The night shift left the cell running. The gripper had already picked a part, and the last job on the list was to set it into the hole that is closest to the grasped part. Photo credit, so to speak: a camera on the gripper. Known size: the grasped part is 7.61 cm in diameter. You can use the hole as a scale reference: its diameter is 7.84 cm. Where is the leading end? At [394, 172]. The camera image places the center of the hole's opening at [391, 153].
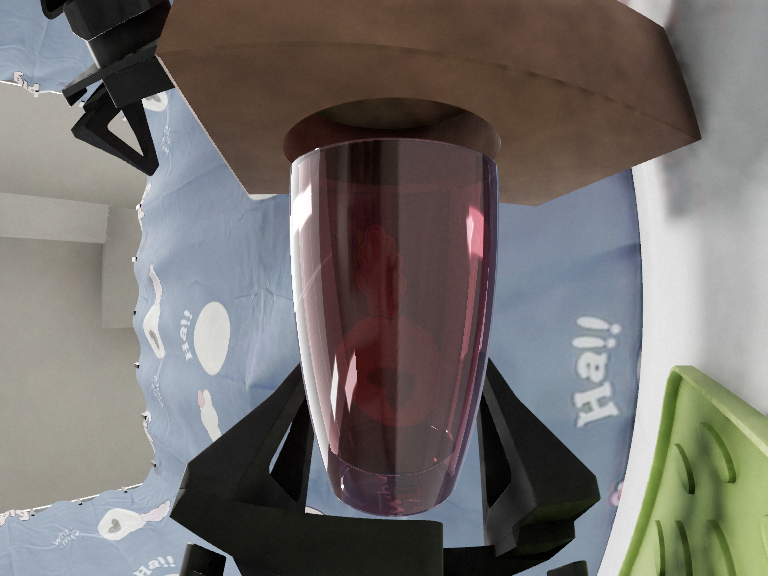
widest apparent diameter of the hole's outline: 217 px
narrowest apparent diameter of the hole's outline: 87 px
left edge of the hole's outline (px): [287, 158]
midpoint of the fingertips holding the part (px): [396, 362]
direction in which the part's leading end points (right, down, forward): [0.00, -1.00, -0.06]
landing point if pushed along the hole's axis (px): [393, 157]
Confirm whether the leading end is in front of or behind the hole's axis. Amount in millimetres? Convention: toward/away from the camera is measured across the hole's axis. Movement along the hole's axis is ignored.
behind, 4.7 mm
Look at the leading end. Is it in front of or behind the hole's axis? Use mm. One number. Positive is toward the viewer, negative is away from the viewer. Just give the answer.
-4.7
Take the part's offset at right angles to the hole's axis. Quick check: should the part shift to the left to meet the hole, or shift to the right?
It should shift to the left.
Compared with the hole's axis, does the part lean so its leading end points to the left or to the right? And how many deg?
right, 1 deg
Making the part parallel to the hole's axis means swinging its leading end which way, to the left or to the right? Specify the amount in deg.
left, 1 deg
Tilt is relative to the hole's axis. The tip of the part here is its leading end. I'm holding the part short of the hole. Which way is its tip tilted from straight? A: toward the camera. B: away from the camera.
A
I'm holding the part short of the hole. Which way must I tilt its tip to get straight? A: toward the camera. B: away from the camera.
B
